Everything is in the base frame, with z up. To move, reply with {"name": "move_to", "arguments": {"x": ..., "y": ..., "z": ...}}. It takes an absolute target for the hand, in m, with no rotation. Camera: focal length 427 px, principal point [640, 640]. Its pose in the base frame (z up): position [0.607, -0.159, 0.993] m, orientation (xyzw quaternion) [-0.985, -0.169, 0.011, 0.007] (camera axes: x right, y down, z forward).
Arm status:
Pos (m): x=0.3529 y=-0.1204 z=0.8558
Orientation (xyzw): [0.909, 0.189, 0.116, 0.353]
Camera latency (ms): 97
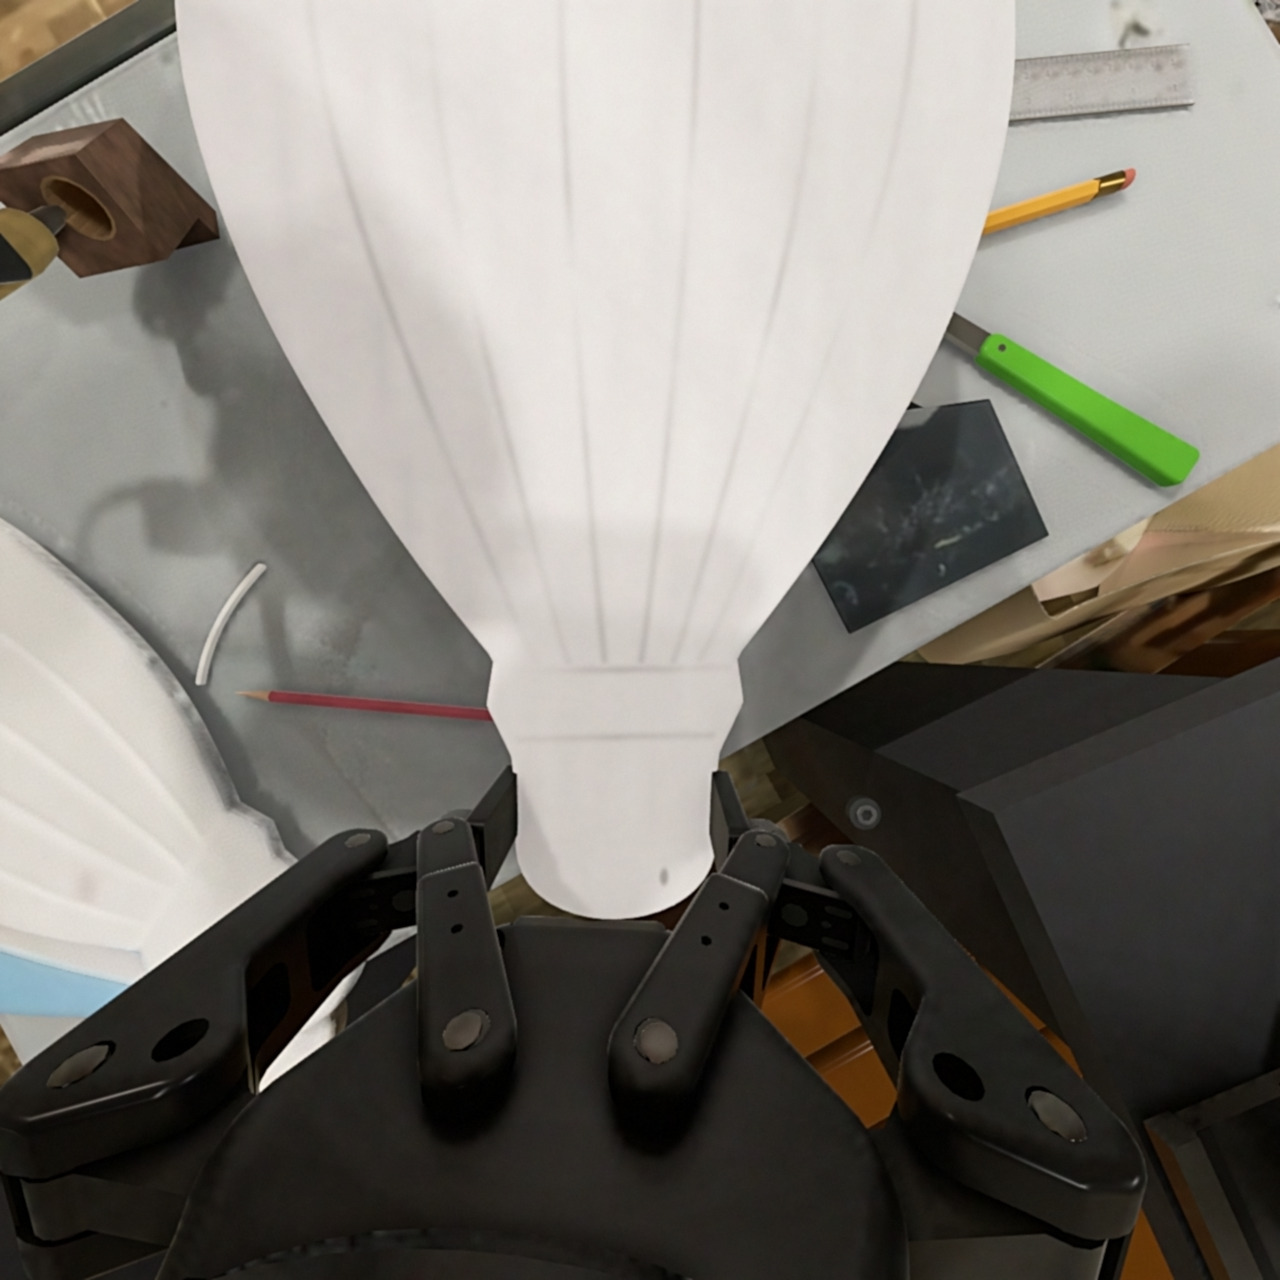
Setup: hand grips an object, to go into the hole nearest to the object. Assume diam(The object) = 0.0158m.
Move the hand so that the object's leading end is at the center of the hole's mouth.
{"name": "move_to", "arguments": {"x": 0.3532, "y": -0.1153, "z": 0.8517}}

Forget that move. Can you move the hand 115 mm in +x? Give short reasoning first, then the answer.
Now at x=0.3529 y=-0.1204 z=0.8558
Move by x=0.1150 y=0.0000 z=0.0000
x: 0.3529 + 0.1150 = 0.4679
y: -0.1204 + 0.0000 = -0.1204
z: 0.8558 + 0.0000 = 0.8558
Answer: {"name": "move_to", "arguments": {"x": 0.4679, "y": -0.1204, "z": 0.8558}}
